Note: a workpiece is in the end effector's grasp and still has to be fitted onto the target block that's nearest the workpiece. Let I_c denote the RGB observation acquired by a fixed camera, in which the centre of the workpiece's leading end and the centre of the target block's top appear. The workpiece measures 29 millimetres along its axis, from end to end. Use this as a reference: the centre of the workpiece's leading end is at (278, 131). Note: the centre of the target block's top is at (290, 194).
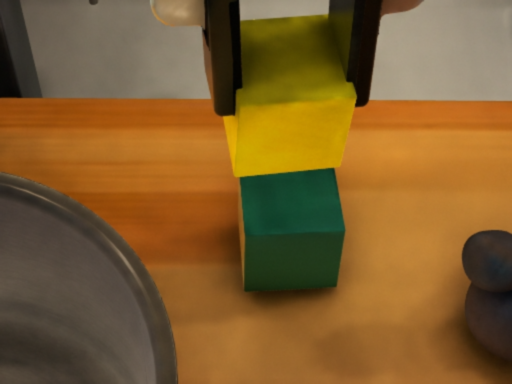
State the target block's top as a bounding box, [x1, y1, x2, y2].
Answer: [237, 155, 346, 236]
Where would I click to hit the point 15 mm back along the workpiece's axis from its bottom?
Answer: (283, 95)
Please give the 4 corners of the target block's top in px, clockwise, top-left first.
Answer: (237, 159), (333, 155), (346, 231), (244, 236)
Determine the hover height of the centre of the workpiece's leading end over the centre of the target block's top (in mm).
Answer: 26.0
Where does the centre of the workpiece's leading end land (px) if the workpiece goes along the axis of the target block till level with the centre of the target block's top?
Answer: (275, 192)
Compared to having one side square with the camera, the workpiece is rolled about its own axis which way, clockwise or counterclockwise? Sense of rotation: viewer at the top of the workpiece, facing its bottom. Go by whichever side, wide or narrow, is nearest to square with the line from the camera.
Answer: Counterclockwise
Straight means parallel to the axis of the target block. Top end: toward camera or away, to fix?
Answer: away
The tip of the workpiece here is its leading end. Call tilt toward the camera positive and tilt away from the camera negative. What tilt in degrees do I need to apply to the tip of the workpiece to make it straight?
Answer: +6°
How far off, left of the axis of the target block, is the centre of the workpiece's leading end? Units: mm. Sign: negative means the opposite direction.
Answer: +4.6
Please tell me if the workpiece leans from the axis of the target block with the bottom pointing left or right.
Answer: Left
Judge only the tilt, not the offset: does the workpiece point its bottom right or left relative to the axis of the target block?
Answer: Left
